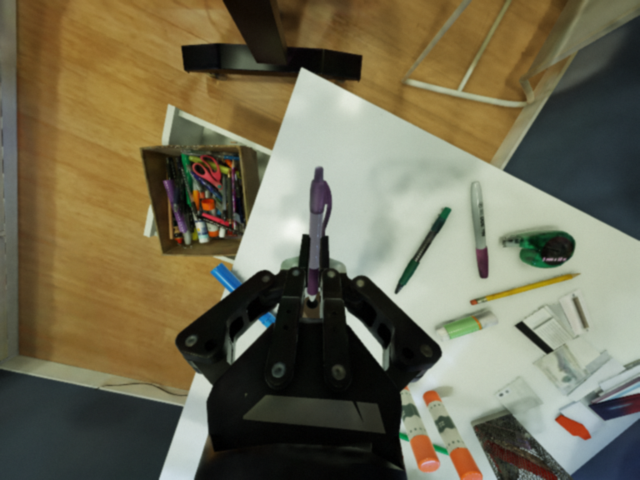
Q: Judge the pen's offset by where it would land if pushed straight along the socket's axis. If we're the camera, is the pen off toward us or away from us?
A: toward us
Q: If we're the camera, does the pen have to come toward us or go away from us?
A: away from us
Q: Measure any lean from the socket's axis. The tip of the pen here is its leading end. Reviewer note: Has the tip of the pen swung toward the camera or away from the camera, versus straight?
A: The tip has swung 2° toward the camera.
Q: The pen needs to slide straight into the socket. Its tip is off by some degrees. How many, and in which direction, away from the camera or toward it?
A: 2 degrees, toward the camera.
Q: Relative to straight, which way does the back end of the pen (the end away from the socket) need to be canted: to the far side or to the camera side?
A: Camera side
